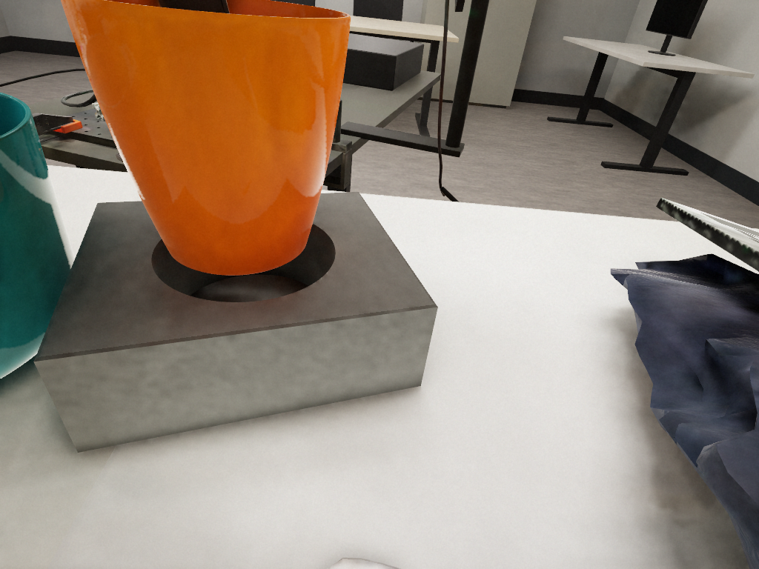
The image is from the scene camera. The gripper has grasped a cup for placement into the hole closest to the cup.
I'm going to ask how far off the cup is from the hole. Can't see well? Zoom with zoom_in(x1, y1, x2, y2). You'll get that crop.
zoom_in(50, 0, 510, 460)
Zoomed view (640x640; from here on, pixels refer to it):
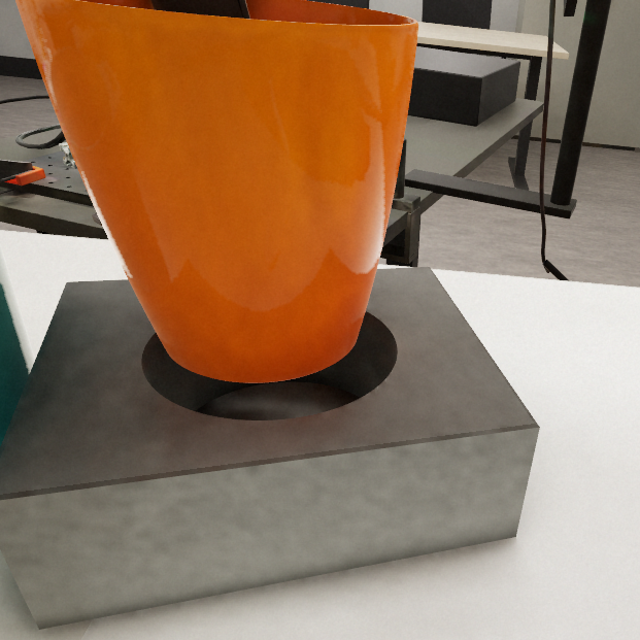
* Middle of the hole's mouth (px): (275,346)
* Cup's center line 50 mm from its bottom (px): (247,147)
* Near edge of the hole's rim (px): (283,419)
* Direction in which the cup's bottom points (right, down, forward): [-0.09, 0.82, 0.56]
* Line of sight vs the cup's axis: 61°
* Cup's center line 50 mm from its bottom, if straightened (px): (247,147)
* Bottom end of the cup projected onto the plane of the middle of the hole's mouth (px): (265,339)

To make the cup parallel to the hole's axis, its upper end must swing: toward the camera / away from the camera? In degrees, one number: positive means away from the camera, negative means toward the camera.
0

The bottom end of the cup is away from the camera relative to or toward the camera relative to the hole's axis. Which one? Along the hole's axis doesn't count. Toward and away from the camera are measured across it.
Away

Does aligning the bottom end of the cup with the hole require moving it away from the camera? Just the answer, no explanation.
No

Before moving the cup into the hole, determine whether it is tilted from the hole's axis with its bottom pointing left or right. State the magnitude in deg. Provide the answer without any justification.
0°
